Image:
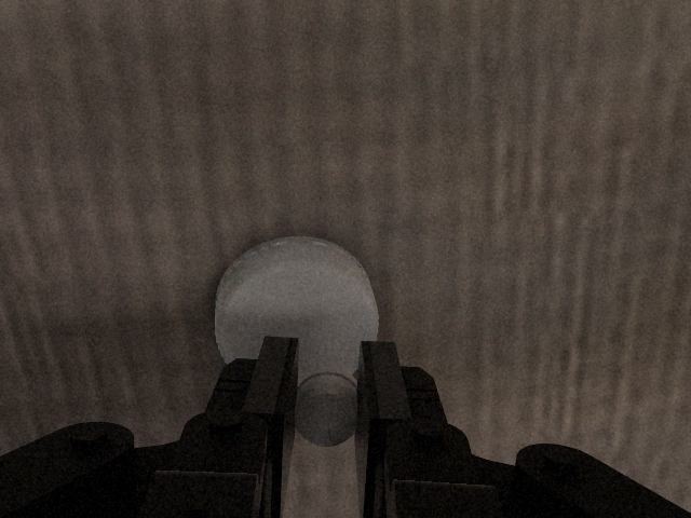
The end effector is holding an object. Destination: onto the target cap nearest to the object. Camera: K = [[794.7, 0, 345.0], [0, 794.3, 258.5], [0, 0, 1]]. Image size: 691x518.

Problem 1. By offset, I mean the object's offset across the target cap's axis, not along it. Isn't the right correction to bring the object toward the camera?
Yes

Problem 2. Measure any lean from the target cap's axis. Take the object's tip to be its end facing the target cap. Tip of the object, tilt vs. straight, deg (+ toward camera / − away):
-12°

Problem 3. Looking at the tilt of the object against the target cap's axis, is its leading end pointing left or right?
Right

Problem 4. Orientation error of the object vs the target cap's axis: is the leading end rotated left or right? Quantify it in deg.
Right, 7°
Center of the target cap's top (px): (298, 333)
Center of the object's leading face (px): (327, 396)
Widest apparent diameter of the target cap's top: 161 px
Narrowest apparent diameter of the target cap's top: 133 px
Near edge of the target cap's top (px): (286, 264)
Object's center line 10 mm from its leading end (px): (326, 420)
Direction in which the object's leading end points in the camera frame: [0.01, -0.30, 0.95]
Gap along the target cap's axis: 0.0210 m
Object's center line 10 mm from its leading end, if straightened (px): (333, 427)
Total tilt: 14°
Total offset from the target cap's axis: 0.0048 m
